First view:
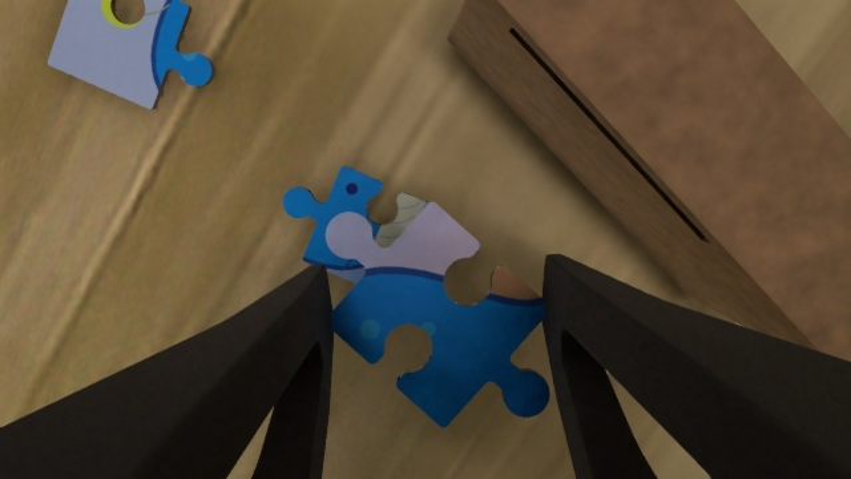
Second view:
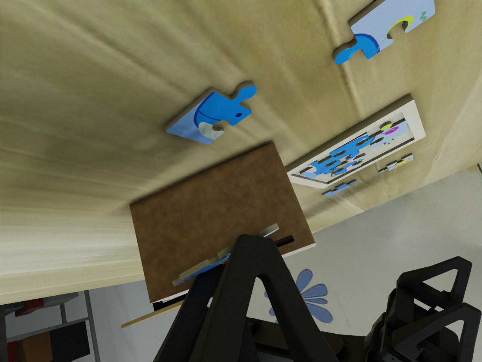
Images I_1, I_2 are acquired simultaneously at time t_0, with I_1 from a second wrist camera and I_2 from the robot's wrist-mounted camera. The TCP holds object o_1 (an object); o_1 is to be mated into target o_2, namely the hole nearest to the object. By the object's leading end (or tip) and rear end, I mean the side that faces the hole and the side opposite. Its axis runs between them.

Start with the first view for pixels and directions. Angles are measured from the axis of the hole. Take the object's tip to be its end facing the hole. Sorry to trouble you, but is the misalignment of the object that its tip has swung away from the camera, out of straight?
Yes

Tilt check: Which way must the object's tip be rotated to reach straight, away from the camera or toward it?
The tip must be rotated 5° toward the camera.

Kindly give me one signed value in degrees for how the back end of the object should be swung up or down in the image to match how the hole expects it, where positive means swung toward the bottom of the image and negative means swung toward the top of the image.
-4°

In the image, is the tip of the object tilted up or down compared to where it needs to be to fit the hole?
up
